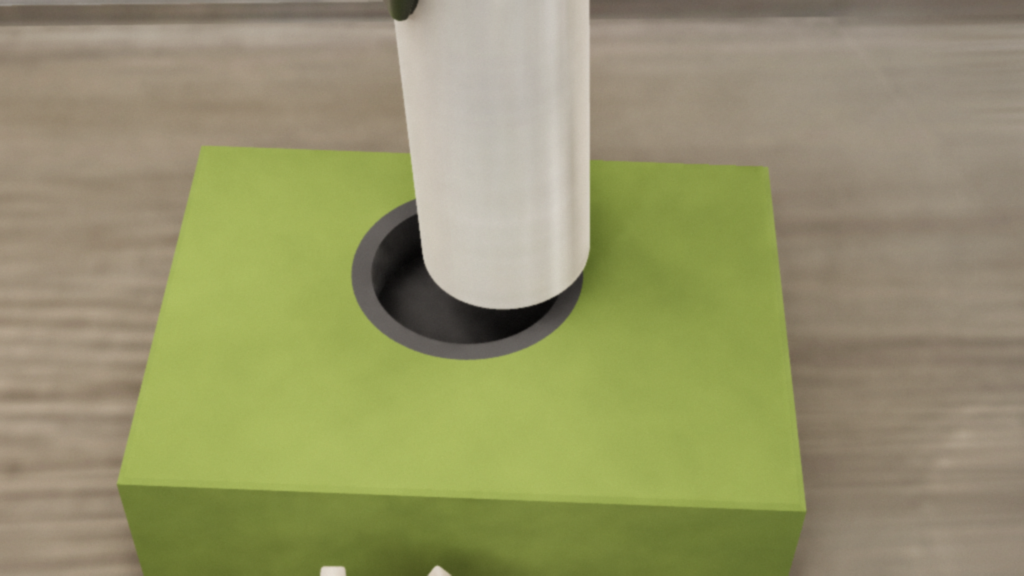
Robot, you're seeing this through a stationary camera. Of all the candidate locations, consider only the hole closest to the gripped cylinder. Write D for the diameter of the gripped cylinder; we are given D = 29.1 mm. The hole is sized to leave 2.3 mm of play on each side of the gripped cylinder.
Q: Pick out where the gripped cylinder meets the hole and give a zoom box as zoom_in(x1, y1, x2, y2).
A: zoom_in(230, 0, 770, 540)
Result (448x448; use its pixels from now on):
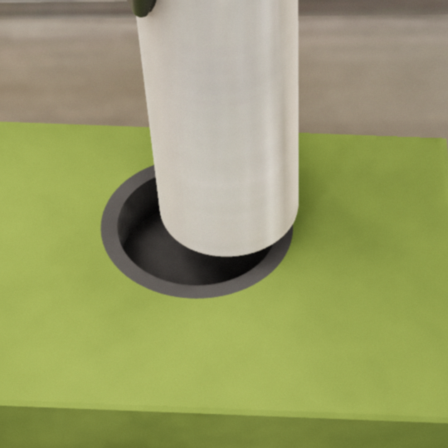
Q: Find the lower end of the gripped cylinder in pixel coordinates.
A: (229, 204)
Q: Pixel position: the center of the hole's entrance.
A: (197, 224)
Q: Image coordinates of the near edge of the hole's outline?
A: (195, 285)
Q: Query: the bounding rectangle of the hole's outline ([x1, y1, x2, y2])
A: [117, 168, 276, 285]
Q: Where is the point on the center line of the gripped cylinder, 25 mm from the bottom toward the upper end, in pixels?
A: (223, 117)
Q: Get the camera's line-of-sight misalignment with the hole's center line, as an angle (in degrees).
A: 43
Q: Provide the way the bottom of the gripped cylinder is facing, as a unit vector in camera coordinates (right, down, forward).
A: [0.04, 0.66, 0.75]
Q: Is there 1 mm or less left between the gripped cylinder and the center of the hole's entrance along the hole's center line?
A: No
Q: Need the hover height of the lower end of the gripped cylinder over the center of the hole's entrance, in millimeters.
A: 4
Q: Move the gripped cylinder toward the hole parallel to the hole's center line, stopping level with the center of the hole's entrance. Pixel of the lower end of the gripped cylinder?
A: (228, 218)
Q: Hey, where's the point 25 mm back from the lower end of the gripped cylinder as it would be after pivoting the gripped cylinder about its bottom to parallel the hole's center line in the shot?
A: (231, 116)
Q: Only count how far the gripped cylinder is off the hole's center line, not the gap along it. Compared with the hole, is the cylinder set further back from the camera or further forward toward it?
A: Further back
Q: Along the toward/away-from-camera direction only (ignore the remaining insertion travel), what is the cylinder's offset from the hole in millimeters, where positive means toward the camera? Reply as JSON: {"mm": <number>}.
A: {"mm": -2}
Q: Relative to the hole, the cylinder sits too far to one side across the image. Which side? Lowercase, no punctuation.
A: right
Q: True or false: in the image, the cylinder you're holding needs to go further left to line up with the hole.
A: True
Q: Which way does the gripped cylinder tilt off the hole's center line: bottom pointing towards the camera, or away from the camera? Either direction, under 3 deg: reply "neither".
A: neither
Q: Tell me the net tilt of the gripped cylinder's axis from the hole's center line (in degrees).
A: 3
